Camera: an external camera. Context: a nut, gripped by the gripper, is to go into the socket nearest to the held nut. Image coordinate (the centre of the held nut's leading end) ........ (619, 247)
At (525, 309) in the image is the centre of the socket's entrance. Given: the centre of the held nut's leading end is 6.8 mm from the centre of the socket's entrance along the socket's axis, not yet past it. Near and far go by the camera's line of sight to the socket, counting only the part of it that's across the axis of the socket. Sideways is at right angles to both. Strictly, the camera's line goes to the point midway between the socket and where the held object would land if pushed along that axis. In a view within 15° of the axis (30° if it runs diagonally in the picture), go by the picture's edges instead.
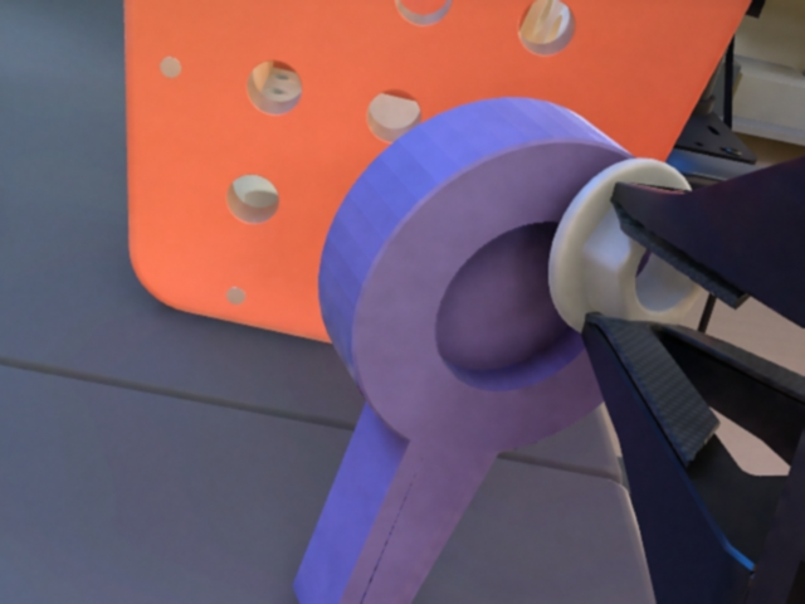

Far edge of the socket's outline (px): (576, 356)
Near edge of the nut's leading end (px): (573, 195)
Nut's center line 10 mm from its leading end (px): (659, 266)
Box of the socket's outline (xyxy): [435, 222, 611, 391]
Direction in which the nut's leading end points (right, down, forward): [-0.52, -0.35, 0.78]
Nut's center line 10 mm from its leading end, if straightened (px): (650, 274)
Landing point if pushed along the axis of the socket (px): (600, 230)
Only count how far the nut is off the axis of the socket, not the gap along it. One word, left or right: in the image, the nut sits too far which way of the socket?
right
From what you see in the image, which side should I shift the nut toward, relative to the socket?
The left
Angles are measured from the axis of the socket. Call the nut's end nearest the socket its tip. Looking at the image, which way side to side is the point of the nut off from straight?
Left
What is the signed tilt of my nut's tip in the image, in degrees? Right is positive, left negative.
-12°
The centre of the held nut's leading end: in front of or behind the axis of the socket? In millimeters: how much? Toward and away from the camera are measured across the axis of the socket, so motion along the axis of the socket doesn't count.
1 mm in front
